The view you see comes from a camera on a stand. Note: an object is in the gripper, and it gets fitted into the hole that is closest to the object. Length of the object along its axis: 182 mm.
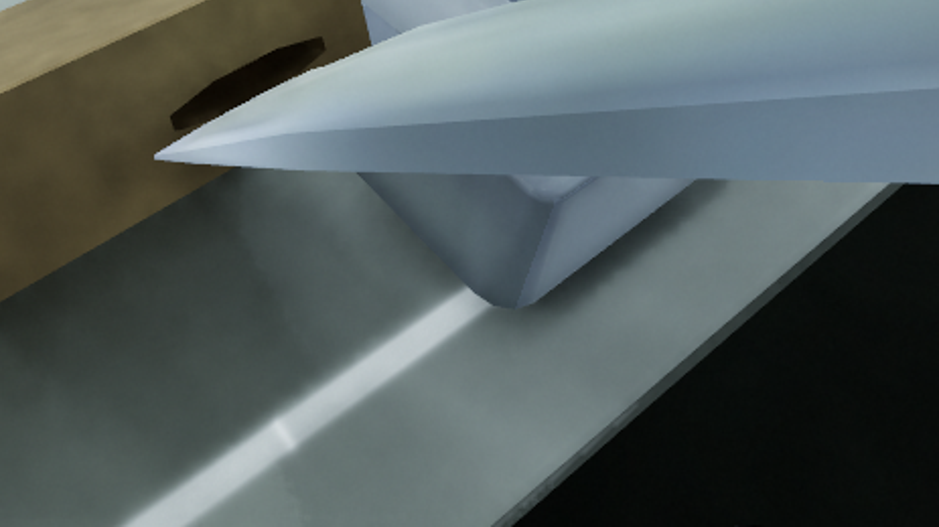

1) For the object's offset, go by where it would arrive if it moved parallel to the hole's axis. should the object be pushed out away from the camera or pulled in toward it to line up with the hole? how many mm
pushed out away from the camera, 4.5 mm

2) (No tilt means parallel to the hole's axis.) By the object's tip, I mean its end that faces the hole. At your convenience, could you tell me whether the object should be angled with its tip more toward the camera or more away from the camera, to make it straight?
Toward

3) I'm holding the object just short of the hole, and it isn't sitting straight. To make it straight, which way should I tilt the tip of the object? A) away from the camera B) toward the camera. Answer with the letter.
B

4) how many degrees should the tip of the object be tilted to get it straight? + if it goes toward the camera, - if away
+12°

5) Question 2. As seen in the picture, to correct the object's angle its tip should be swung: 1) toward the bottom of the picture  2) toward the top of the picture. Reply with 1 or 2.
2

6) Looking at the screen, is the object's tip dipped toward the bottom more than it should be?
Yes

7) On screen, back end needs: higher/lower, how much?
Lower, 13°

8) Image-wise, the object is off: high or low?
Low

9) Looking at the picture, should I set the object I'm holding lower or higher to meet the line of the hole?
higher
